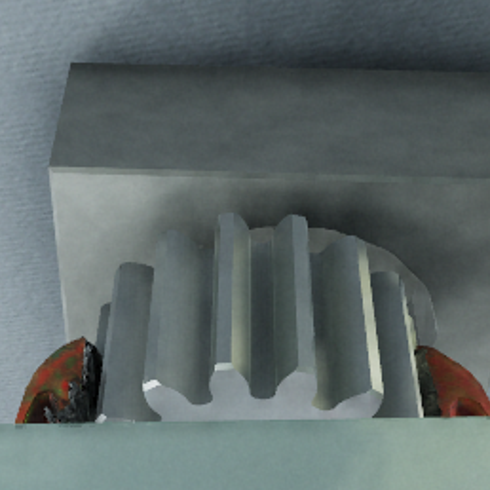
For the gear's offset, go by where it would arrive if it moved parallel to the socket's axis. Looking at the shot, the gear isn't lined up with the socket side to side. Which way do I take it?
Right
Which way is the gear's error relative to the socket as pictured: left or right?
Left
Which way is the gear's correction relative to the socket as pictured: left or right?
Right
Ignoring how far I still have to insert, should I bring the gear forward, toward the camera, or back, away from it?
I should bring it back.
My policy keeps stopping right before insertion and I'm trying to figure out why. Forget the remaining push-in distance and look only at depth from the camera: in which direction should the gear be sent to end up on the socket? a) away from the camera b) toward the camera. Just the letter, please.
a
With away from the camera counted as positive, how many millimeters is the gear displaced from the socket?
-12 mm
